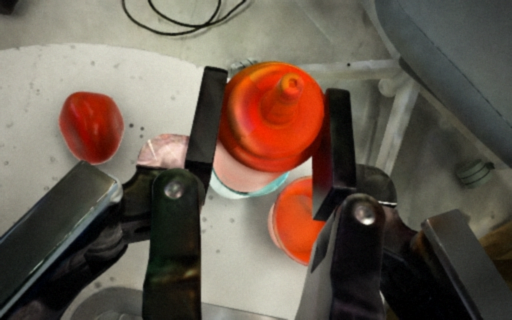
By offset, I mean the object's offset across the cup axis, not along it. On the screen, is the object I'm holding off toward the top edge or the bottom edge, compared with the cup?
bottom

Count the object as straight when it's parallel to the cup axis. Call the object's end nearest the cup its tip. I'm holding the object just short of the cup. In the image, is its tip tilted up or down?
Up

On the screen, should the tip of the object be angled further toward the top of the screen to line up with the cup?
No

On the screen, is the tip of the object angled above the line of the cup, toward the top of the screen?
Yes

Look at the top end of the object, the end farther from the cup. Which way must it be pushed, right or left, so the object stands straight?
Right

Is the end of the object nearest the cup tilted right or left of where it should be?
right

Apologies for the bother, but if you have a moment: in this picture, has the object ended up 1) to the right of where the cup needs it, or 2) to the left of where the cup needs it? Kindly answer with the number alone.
2

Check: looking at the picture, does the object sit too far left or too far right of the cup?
Too far left

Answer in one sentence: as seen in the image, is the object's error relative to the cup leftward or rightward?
Its error is leftward.
